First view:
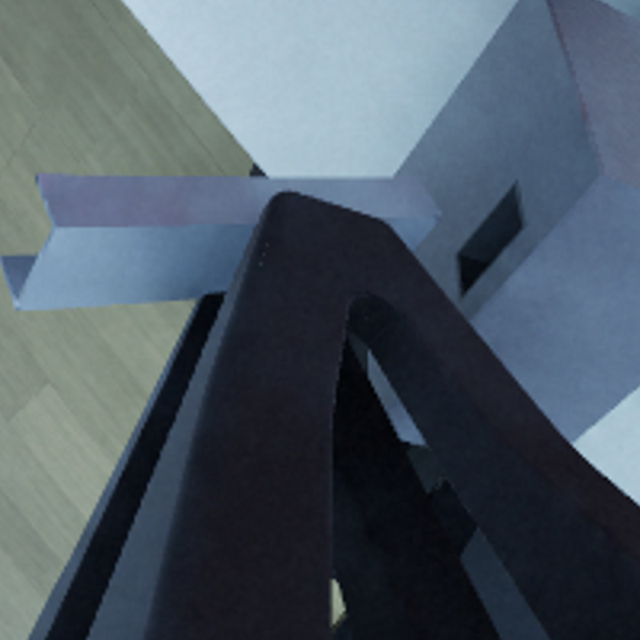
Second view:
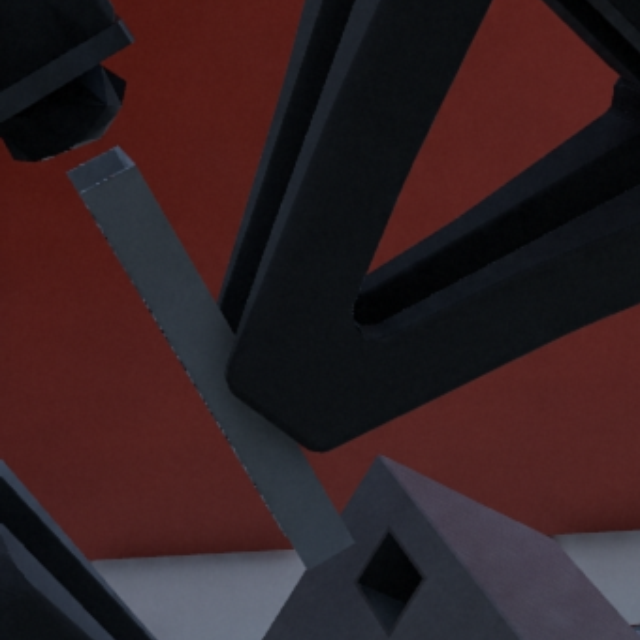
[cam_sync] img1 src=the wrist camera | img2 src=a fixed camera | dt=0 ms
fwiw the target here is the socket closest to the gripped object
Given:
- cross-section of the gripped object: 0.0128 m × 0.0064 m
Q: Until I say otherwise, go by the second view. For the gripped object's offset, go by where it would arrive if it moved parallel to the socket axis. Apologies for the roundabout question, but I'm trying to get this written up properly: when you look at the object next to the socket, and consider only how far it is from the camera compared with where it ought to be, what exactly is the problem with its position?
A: It's too close to the camera
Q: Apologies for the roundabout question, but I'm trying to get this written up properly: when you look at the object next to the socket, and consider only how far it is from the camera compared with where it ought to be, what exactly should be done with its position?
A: Move it farther from the camera
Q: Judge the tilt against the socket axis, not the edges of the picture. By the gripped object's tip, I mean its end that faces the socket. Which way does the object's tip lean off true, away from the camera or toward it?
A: Away
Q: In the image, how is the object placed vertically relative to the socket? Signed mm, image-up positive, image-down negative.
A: +1.1 mm
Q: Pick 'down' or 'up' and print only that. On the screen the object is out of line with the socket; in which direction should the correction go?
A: down
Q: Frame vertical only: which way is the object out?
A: Toward the top
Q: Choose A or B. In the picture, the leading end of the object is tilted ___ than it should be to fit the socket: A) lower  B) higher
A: A
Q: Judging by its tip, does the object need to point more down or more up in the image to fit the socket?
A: up
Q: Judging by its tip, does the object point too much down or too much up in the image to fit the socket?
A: down
